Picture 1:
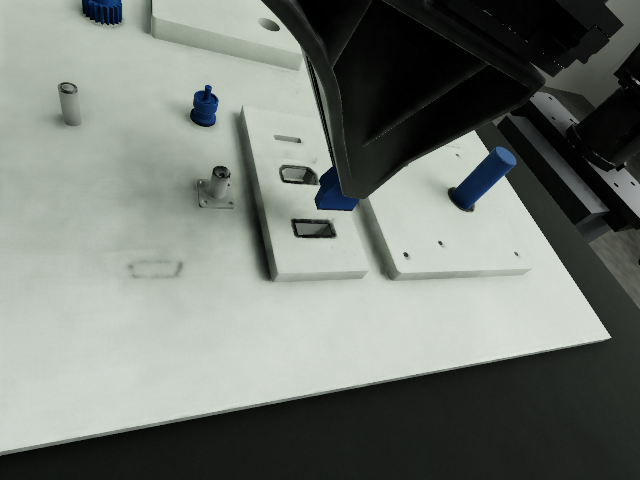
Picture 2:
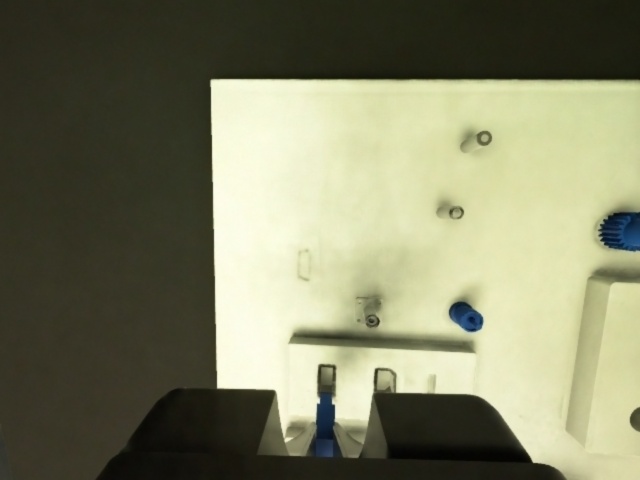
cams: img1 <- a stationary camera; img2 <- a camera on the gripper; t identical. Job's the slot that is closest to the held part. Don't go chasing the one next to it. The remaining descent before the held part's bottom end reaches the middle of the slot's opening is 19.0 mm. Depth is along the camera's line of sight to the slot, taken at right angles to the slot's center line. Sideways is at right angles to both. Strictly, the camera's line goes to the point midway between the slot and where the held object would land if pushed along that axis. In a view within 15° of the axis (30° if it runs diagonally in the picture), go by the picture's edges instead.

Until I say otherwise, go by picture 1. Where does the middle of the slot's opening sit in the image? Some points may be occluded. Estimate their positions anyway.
[314, 228]
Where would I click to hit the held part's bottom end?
[333, 205]
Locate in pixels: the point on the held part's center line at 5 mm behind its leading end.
[337, 198]
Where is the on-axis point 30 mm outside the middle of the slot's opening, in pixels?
[338, 189]
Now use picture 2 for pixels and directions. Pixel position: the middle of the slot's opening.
[326, 381]
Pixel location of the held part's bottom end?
[325, 407]
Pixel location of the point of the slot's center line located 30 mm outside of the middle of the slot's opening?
[324, 418]
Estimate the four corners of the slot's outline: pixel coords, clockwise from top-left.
[320, 367], [333, 367], [332, 395], [320, 395]
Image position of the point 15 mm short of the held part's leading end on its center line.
[324, 428]
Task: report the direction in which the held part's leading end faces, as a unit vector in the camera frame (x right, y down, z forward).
[0.04, -0.09, 1.00]
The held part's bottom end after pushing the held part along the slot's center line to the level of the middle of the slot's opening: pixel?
[326, 385]
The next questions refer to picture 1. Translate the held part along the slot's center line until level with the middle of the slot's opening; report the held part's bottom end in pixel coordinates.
[318, 228]
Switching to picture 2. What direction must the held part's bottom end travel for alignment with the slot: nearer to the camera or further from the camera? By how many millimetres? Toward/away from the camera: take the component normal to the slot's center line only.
2.4 mm nearer
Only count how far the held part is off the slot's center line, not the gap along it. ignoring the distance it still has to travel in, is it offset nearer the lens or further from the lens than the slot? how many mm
further from the lens, 2.4 mm
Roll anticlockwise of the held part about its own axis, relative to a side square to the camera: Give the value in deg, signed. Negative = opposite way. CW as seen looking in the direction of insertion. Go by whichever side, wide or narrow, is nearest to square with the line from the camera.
-1
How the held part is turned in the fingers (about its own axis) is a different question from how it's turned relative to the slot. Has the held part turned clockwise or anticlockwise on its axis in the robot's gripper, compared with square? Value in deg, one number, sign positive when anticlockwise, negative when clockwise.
-2
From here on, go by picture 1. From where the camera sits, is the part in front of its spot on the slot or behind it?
behind
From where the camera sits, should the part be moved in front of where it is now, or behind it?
in front
